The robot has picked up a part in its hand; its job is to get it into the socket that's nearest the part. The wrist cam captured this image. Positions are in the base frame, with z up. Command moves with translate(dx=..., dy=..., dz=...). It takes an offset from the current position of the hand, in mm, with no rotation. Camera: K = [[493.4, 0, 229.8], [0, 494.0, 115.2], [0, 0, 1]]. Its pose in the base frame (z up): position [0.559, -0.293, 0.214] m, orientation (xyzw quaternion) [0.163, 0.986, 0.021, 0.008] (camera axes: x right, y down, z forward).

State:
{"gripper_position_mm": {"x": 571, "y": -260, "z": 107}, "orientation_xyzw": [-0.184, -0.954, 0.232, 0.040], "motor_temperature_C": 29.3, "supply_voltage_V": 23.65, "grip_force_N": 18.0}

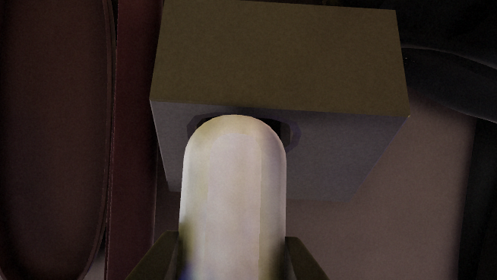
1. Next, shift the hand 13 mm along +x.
translate(dx=13, dy=0, dz=0)
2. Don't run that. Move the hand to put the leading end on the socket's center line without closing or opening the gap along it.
translate(dx=1, dy=8, dz=-12)
